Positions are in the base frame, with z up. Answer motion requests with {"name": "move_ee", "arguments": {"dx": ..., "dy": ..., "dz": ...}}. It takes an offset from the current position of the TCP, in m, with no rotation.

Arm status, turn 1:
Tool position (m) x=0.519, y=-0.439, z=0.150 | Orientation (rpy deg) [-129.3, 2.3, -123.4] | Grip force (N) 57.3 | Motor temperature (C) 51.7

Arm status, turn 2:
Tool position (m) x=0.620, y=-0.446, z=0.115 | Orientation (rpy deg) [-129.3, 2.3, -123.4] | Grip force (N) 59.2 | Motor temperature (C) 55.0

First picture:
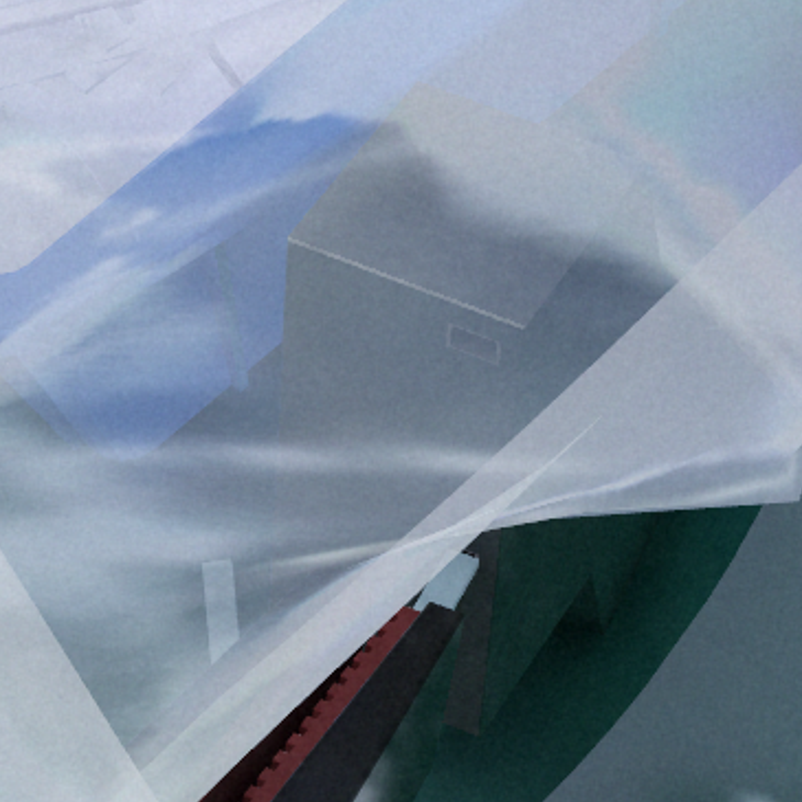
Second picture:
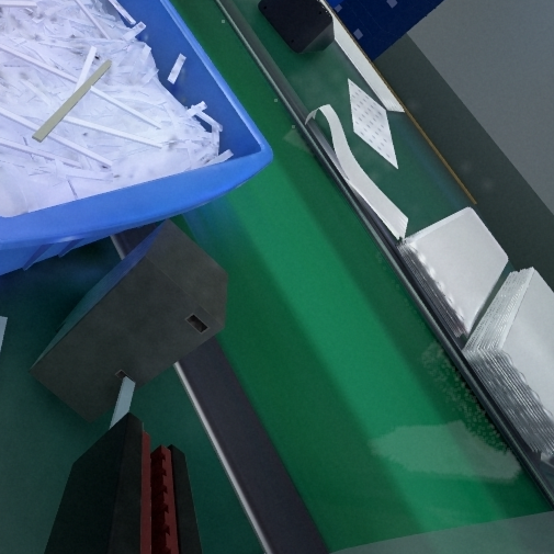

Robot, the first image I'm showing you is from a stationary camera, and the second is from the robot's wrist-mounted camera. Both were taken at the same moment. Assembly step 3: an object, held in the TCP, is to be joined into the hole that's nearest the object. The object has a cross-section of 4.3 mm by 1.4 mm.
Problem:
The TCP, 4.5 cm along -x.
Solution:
{"name": "move_ee", "arguments": {"dx": -0.045, "dy": 0.000, "dz": 0.000}}
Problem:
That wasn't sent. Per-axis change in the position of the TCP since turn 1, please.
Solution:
x=0.101, y=-0.007, z=-0.035
